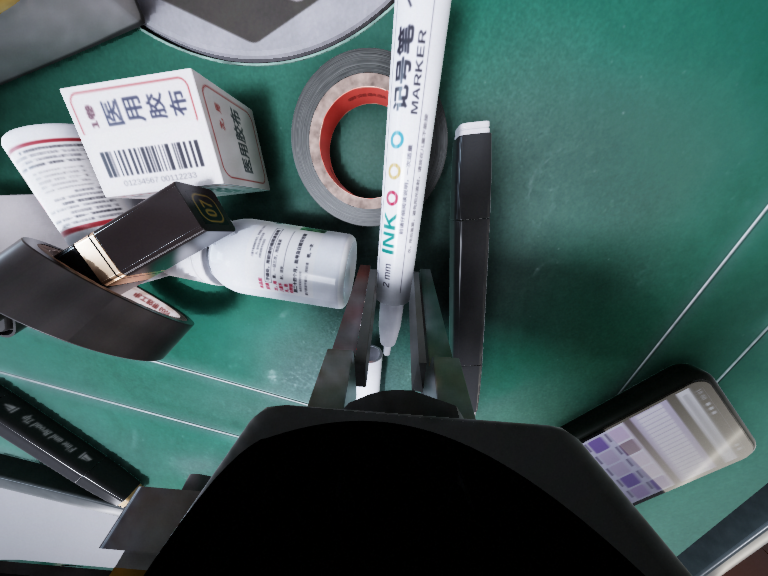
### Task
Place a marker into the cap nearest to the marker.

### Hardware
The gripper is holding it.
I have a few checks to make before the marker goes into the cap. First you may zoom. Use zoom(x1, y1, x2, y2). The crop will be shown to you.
zoom(320, 300, 460, 440)
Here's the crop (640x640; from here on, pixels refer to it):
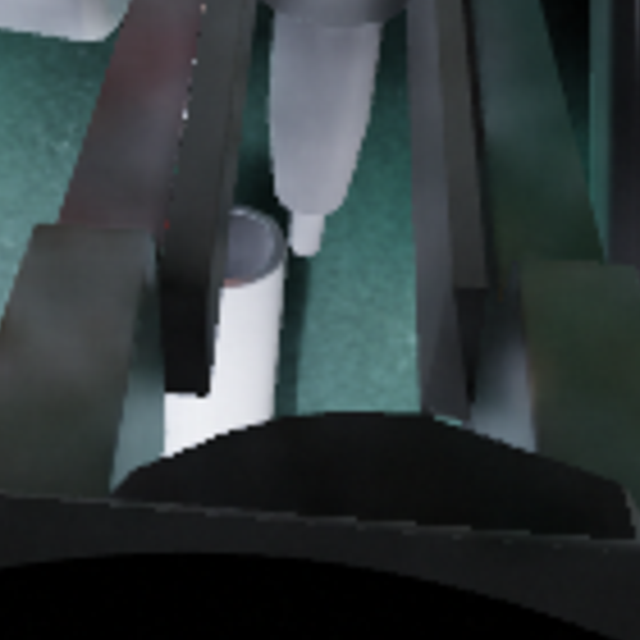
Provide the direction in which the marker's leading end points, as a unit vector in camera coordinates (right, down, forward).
[-0.07, 0.89, 0.45]
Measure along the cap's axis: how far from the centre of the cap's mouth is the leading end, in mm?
8.4 mm
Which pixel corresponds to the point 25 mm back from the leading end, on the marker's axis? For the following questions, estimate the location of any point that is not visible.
(324, 54)
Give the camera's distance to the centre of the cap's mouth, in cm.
13.5 cm
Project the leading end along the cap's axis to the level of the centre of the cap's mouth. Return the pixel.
(299, 310)
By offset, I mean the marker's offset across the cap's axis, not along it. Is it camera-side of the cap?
Yes.
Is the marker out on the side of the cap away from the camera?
No
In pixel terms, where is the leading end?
(304, 252)
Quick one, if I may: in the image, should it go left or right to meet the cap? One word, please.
left
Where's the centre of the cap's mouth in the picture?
(224, 243)
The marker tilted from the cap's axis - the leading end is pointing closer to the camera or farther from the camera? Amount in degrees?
Closer, 1 degree
